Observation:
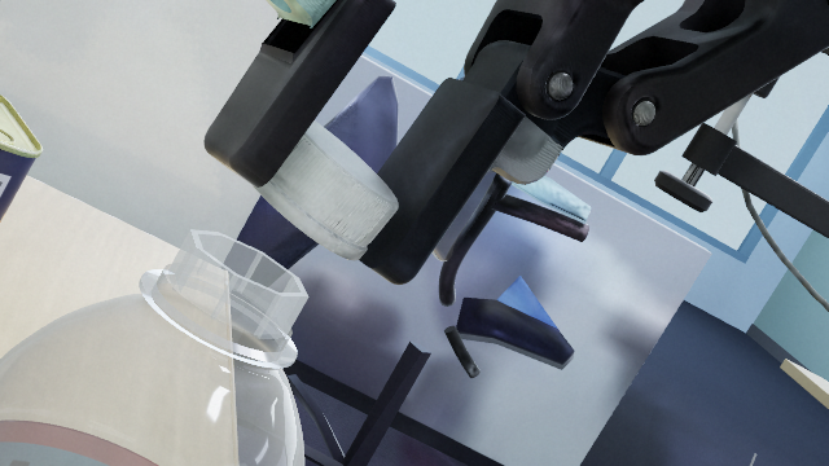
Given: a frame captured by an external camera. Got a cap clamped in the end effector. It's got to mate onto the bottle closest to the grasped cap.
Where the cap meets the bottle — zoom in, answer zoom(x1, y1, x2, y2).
zoom(80, 80, 410, 410)
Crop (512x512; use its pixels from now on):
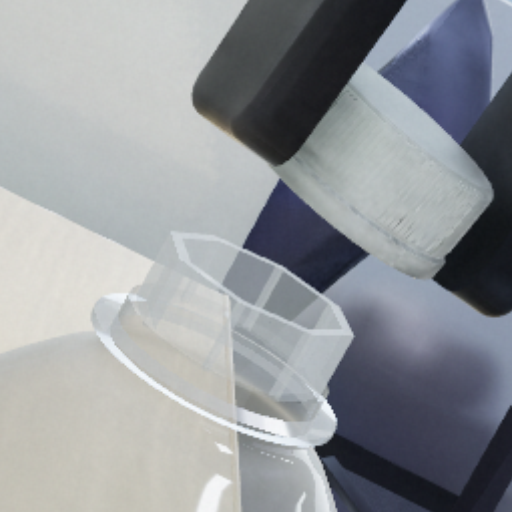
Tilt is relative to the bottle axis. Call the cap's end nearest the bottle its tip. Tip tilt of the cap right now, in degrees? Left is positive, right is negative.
+12°
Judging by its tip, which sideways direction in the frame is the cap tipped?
Left
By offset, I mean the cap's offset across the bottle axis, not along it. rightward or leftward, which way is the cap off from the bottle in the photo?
rightward
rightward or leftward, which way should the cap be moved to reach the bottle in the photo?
leftward
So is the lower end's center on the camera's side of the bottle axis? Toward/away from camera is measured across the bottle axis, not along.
no
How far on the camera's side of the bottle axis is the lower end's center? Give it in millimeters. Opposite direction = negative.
-3.5
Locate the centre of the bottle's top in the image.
[262, 283]
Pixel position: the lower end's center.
[335, 195]
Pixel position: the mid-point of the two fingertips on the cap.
[343, 212]
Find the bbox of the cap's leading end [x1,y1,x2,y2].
[235, 111, 431, 281]
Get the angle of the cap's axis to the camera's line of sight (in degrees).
79°
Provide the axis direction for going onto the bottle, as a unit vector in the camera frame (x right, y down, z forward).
[-0.49, 0.85, 0.16]
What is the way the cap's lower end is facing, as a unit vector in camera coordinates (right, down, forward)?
[-0.66, 0.74, 0.14]
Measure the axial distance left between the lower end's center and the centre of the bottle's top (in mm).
12.2 mm
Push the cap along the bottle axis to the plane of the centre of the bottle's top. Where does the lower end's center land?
[284, 286]
